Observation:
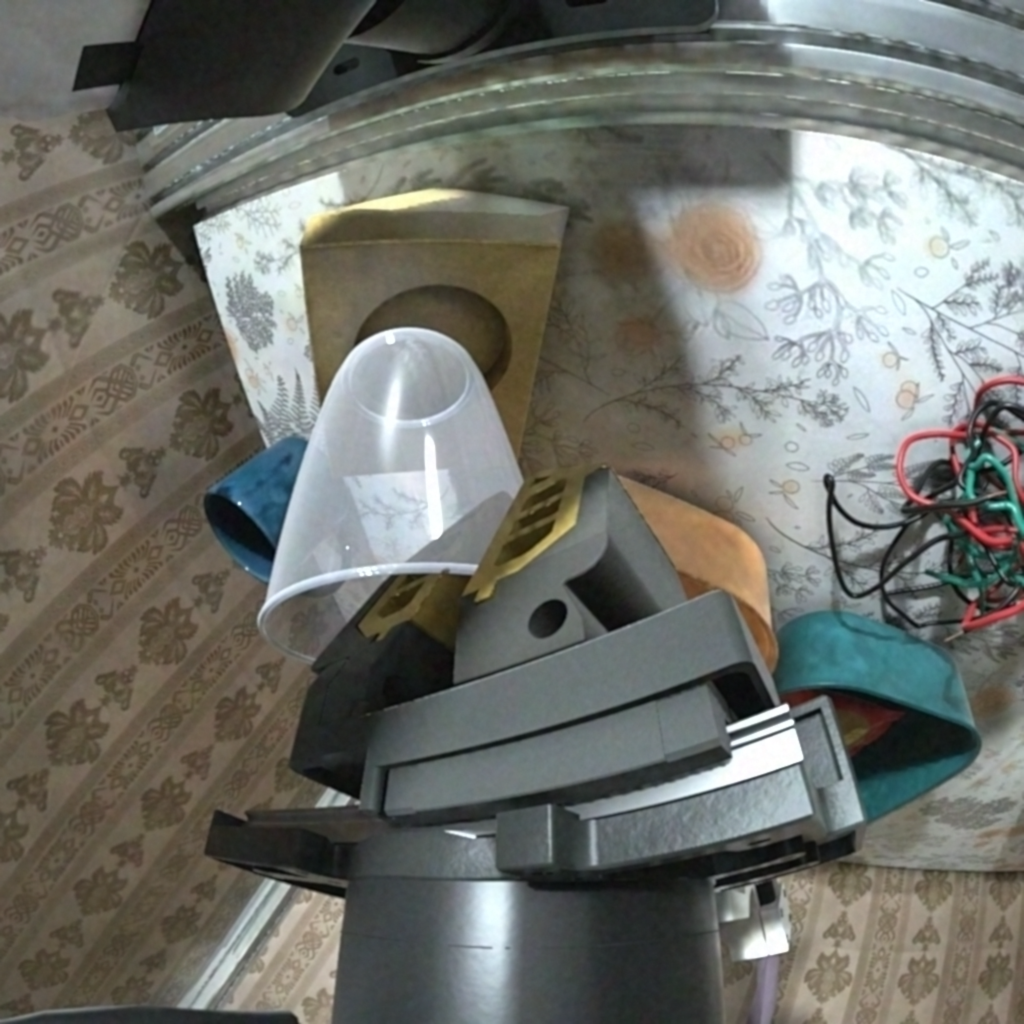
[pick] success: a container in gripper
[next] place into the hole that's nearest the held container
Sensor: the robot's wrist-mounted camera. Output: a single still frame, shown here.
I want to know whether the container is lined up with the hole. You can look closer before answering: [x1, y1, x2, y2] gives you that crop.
[130, 170, 630, 670]
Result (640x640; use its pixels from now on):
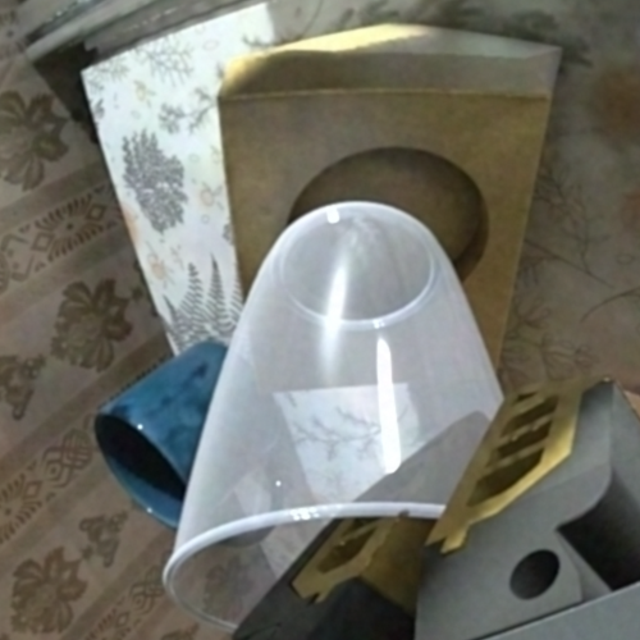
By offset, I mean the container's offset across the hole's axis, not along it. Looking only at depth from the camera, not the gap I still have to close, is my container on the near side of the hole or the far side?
It's on the far side.
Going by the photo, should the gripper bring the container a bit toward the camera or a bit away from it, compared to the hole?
A bit toward the camera, 6.1 mm.
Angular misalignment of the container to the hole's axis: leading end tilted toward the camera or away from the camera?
Toward
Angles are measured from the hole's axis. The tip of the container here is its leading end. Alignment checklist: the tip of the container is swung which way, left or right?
right
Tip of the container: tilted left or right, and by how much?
Right by 4.2°
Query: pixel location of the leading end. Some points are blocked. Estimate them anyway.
(356, 268)
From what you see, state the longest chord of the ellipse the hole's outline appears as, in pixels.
206 px
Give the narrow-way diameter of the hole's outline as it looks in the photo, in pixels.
167 px
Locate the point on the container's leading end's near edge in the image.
(345, 200)
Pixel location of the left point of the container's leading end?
(271, 277)
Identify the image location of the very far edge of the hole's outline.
(396, 314)
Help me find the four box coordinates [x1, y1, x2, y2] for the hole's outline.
[284, 146, 489, 315]
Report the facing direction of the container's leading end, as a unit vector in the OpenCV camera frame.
[-0.13, -0.85, 0.52]
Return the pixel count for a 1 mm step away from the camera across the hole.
2.8
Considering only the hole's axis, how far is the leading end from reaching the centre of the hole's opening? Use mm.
4.2 mm
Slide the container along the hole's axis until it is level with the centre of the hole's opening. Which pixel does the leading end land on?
(355, 259)
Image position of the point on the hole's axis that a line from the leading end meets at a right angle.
(389, 246)
